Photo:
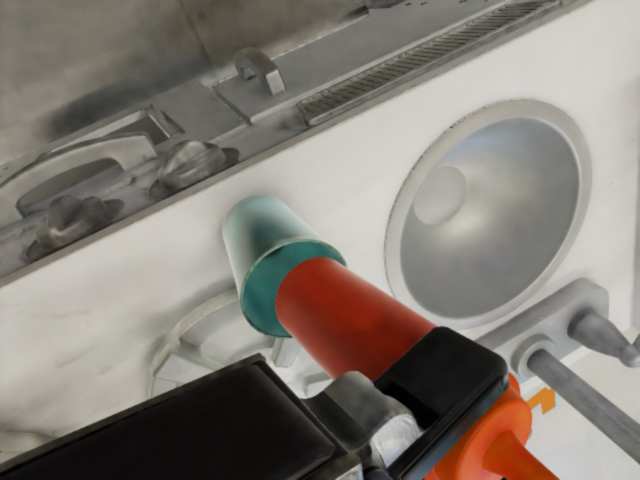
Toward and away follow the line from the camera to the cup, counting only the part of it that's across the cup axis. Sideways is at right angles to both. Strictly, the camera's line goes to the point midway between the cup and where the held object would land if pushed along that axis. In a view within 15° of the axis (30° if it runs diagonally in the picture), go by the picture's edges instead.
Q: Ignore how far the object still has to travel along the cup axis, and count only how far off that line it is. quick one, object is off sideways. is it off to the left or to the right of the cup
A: to the right

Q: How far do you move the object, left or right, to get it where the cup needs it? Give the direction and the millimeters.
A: 4 mm left

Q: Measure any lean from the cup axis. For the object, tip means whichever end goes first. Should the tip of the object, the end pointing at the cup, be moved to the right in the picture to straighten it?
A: Yes
